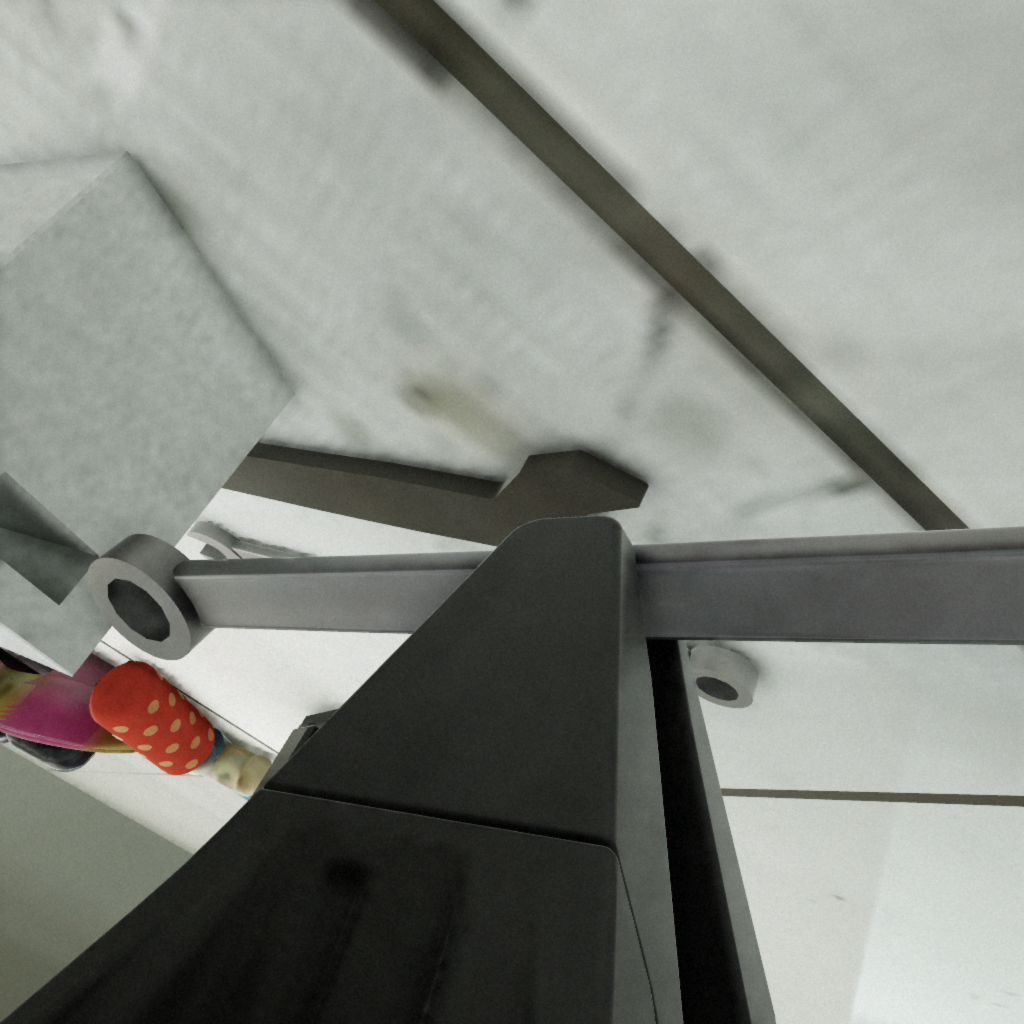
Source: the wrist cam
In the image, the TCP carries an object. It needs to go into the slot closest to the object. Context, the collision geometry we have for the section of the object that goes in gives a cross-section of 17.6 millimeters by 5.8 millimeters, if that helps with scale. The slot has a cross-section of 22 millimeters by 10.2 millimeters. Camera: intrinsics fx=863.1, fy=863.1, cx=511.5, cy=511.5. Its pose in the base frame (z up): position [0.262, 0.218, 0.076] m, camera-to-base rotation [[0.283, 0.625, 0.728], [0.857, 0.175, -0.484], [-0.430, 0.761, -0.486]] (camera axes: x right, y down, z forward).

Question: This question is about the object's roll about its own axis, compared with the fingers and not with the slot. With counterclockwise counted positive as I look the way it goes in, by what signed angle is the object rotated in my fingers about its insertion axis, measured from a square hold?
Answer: -18°

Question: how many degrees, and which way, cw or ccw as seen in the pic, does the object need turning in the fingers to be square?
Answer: 18° ccw

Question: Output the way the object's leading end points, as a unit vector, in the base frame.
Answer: [0.18, -0.97, 0.15]

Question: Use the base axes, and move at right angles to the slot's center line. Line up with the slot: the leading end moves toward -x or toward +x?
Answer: -x

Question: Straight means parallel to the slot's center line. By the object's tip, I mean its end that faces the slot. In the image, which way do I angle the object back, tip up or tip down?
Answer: Tip up

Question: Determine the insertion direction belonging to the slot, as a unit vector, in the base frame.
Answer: [0.04, -1.00, 0.00]

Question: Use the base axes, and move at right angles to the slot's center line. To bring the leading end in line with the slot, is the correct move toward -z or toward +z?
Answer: -z

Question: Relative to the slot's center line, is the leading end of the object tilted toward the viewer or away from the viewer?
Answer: away

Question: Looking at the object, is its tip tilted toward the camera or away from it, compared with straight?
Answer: away

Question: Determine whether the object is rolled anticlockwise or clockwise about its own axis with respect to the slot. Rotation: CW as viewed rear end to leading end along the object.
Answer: clockwise

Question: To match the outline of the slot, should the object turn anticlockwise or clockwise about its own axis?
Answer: anticlockwise
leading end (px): (115, 597)
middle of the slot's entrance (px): (33, 540)
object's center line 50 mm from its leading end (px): (379, 594)
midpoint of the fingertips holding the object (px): (618, 578)
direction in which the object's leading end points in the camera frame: [-0.85, 0.06, 0.53]
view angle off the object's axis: 33 degrees
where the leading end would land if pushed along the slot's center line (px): (28, 569)
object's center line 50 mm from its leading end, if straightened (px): (380, 684)
